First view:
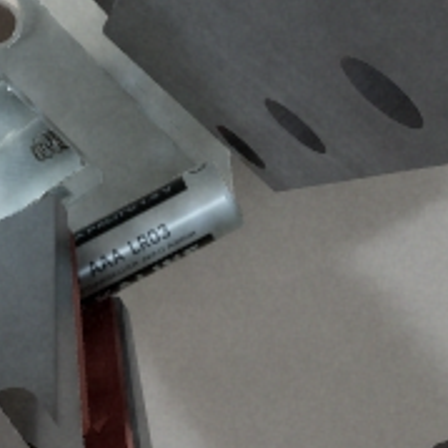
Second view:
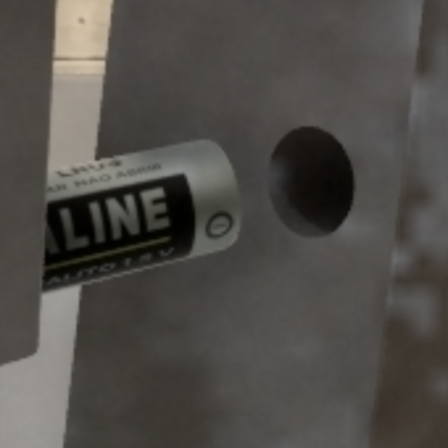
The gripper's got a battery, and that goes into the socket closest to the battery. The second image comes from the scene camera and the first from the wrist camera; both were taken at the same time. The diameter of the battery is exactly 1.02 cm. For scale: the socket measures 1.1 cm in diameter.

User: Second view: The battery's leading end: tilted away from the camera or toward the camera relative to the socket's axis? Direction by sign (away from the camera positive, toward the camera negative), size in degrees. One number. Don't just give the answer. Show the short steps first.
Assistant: If it were straight, the battery would be seen about 43° from end-on
It's seen about 65° from end-on
Its rear end leans 65 - 43 = 22° away from the camera, so its leading end points toward the camera
Answer: -22

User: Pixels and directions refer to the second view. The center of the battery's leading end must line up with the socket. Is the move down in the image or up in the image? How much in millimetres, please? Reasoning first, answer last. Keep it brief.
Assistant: Leading end at [219, 192], socket at [310, 182]
Gap along the axis ≈ 12.3 mm
Pushed straight in, it lands at [304, 180]
Its miss has a component of 2.7 px up in the image
Scale that way ≈ 10.2 px/mm
Offset = 2.7 / 10.2 = 0.3 mm
Answer: down, 0.3 mm

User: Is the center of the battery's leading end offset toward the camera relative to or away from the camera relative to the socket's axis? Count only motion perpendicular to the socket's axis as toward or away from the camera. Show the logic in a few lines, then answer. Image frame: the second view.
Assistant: The second view: leading end at [219, 192], socket at [310, 182]
The first view: leading end at [231, 190], socket at [294, 126]
Let g be the gap along the axis, d the offset away from the second view's camera, and s the offset downward in the second view
s ≈ -0.3 mm
In the second view it looks 8.3 mm out along the axis: 0.64 g + 0.77 d = 8.3
In the first view it looks 12.0 mm out along the axis: 0.98 g + 0.05 d + 0.21 s = 12.0
Solving: g = 12.3 mm, d = 0.6 mm
Answer: away

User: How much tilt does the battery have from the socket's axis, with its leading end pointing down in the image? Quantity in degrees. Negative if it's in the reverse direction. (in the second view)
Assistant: -4
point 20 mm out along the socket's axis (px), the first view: [197, 236]
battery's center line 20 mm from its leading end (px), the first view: [101, 258]
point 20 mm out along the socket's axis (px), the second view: [165, 203]
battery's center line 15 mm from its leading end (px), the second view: [62, 228]
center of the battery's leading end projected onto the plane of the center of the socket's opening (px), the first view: [291, 122]
